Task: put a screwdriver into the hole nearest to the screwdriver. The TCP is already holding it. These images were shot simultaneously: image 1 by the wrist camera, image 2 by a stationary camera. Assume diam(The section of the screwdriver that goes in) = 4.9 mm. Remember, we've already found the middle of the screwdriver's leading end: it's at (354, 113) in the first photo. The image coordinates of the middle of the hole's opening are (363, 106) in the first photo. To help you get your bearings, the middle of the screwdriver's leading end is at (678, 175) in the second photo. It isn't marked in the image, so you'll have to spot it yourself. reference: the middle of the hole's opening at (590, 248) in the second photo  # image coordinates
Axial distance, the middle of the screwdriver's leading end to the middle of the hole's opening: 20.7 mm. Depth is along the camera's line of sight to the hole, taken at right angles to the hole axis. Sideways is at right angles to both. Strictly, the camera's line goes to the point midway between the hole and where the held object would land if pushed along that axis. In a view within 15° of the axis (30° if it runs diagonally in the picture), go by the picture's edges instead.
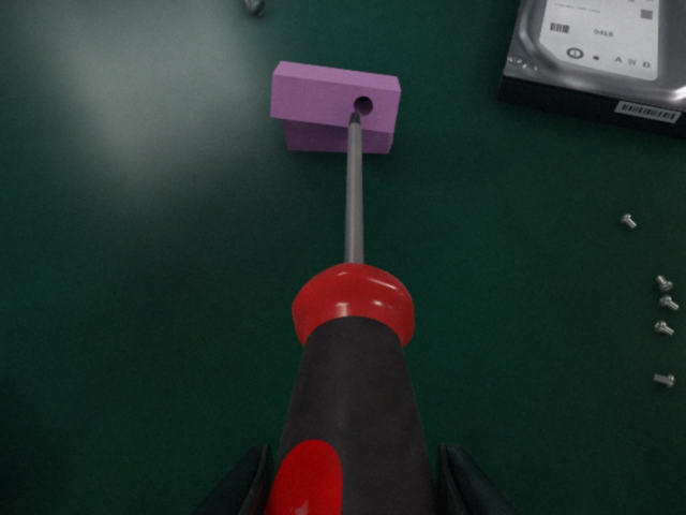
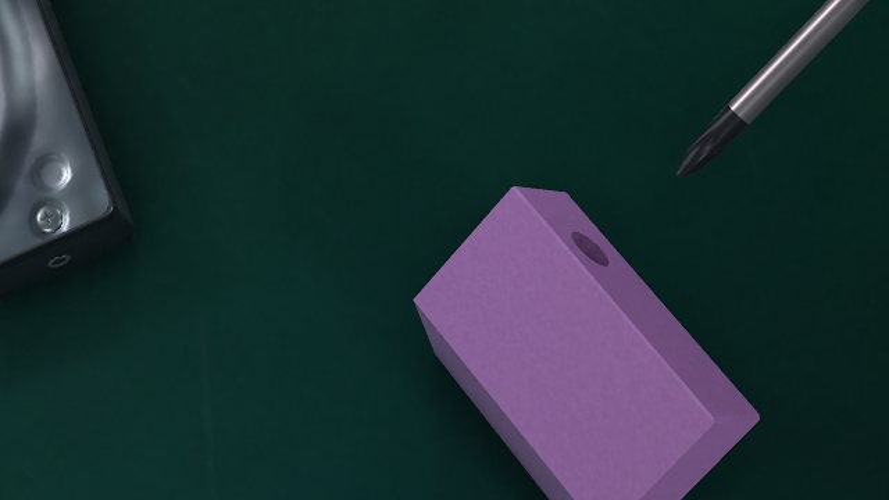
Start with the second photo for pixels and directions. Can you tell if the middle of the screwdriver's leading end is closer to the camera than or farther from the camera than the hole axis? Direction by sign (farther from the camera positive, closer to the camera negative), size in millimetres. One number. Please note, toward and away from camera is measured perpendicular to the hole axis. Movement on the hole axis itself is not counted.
-3.4
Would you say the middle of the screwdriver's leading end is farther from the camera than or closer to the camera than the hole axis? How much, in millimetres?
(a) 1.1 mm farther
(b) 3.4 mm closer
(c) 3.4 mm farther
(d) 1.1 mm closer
b
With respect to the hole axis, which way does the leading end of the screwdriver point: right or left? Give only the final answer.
left
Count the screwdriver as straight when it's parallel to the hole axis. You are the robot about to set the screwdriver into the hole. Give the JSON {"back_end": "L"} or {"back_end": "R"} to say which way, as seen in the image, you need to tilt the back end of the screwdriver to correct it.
{"back_end": "L"}
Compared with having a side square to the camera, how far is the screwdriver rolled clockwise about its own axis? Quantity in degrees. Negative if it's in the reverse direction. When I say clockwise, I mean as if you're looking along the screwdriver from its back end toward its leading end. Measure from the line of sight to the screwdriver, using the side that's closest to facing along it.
21
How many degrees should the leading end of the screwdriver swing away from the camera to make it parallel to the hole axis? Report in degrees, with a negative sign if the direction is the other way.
7
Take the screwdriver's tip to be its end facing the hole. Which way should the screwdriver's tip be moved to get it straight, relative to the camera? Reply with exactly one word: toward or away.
away
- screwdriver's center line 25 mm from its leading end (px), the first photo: (354, 142)
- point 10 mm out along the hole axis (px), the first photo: (363, 112)
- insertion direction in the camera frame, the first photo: [0.02, -0.51, 0.86]
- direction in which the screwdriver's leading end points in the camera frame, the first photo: [0.03, -0.62, 0.79]
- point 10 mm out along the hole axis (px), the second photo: (628, 206)
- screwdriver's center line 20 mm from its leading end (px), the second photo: (765, 87)
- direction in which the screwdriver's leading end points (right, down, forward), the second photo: [-0.67, 0.70, 0.24]
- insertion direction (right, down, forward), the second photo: [-0.62, 0.70, 0.35]
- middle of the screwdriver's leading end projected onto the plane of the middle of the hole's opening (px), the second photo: (597, 264)
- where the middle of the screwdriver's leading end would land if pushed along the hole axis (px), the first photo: (355, 99)
